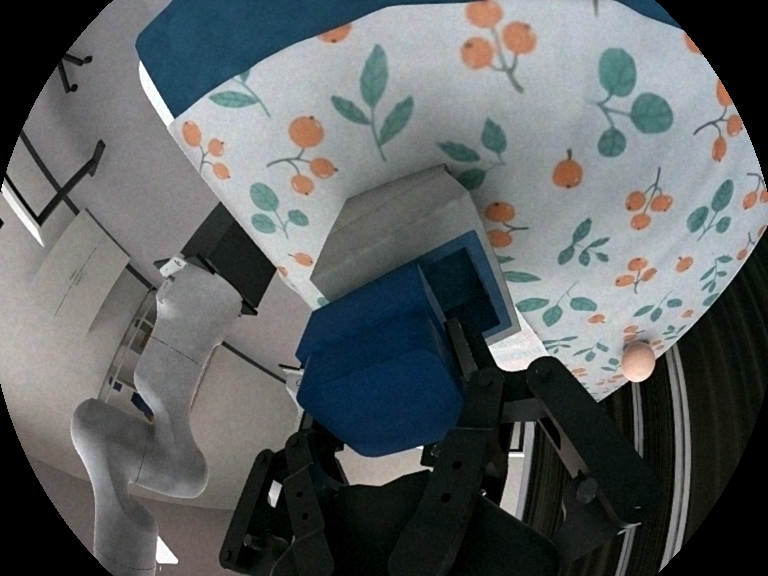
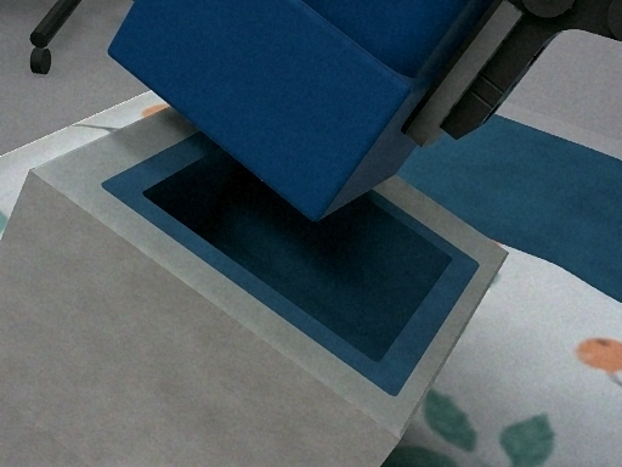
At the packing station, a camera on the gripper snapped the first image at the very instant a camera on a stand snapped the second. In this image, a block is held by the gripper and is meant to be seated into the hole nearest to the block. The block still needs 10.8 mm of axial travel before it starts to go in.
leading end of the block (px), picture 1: (389, 330)
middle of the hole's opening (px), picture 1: (437, 312)
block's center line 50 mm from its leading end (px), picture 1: (390, 400)
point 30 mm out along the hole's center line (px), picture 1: (446, 350)
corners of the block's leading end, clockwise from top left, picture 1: (311, 310), (415, 259), (459, 346), (369, 382)
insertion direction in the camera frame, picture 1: [0.00, -0.57, 0.82]
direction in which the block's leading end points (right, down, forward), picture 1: [0.00, -0.46, 0.89]
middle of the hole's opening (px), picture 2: (311, 228)
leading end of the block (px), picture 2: (262, 120)
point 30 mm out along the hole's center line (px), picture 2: (370, 130)
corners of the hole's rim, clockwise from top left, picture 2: (139, 193), (260, 124), (453, 258), (378, 364)
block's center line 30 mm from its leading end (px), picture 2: (326, 21)
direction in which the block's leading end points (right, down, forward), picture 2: [-0.54, 0.75, 0.39]
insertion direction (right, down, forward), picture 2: [-0.45, 0.75, 0.48]
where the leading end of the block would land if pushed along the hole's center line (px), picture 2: (244, 154)
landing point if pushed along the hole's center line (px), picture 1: (388, 318)
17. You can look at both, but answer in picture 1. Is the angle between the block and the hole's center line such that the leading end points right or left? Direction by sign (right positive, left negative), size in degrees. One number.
-1
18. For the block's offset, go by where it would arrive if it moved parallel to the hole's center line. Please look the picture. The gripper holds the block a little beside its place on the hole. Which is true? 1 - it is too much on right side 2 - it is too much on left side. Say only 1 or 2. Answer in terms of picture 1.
2
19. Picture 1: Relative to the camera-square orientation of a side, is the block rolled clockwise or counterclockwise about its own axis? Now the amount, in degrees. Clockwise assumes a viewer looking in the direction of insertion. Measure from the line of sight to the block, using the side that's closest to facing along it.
counterclockwise, 27°
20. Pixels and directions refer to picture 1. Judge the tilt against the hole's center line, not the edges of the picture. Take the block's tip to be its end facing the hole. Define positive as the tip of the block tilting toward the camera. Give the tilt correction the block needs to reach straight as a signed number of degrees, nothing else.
7
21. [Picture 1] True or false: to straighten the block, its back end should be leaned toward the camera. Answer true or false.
false
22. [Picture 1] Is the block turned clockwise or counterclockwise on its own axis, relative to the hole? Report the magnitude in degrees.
clockwise, 3°
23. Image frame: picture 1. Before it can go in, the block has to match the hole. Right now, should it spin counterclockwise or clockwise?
counterclockwise
